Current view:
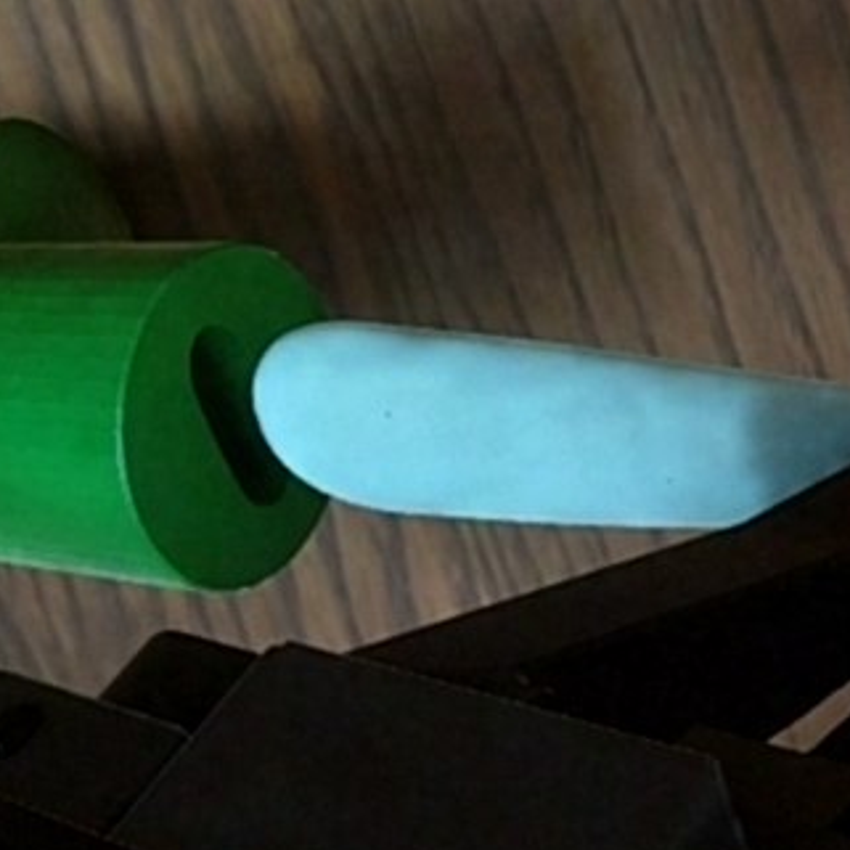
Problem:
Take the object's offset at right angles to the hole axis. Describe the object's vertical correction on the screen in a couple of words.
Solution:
Move it down
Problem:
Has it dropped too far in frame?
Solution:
No
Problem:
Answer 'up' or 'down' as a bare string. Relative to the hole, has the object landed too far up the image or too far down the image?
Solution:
up
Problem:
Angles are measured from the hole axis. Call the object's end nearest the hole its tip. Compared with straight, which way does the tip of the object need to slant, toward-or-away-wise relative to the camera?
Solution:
Away from the camera
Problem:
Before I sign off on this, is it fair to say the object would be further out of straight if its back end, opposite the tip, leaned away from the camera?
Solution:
Yes
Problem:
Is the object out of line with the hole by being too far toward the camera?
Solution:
Yes
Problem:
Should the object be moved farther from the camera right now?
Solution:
Yes
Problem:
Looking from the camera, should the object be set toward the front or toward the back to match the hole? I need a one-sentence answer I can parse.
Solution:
It should be set toward the back.
